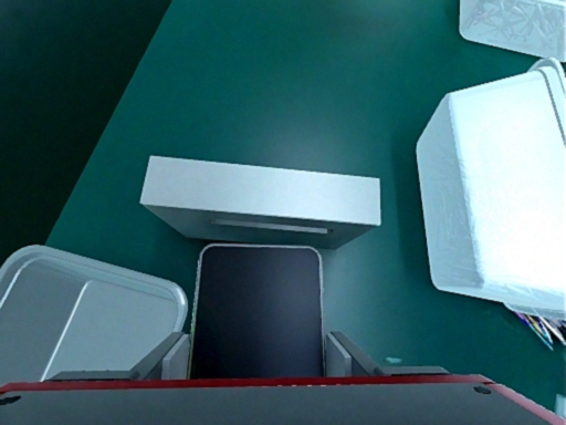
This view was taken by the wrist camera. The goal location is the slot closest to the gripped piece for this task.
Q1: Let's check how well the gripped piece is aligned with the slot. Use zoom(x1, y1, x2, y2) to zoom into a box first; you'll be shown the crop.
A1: zoom(130, 155, 400, 425)
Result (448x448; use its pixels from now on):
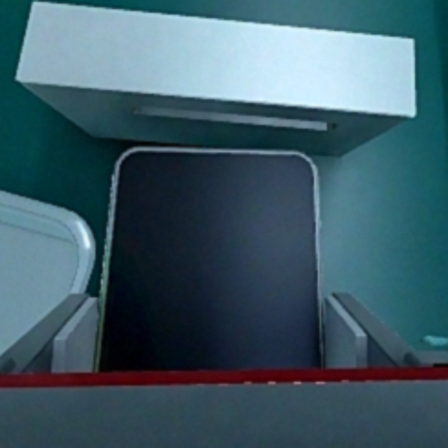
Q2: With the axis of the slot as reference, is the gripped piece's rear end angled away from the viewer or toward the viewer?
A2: Toward
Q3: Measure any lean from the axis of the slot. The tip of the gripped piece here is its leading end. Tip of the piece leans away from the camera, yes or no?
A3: Yes
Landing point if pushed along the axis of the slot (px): [220, 120]
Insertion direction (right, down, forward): [0.07, -0.96, 0.28]
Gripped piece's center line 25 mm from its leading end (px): [216, 214]
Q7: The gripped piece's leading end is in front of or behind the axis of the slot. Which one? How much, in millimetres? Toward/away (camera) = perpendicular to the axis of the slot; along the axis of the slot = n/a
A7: Hard to tell from this view: somewhere between 4.0 mm in front and 10.0 mm behind. I'd look again from closer, or from another side.
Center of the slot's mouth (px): [235, 118]
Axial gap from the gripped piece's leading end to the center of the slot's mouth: 11.8 mm
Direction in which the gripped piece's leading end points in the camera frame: [0.00, -0.94, 0.34]
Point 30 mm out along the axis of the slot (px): [228, 196]
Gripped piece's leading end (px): [218, 149]
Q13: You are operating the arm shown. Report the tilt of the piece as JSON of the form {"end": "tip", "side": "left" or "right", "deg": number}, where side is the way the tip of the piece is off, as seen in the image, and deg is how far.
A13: {"end": "tip", "side": "left", "deg": 4}
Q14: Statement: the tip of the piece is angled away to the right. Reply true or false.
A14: false
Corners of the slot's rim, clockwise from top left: [127, 105], [341, 123], [333, 130], [133, 113]
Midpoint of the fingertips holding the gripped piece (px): [212, 337]
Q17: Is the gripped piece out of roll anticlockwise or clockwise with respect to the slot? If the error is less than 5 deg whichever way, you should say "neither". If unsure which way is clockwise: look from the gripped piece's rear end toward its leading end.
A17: neither
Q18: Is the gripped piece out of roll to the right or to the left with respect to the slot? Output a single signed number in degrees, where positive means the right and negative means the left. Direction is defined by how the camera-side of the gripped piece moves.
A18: 1
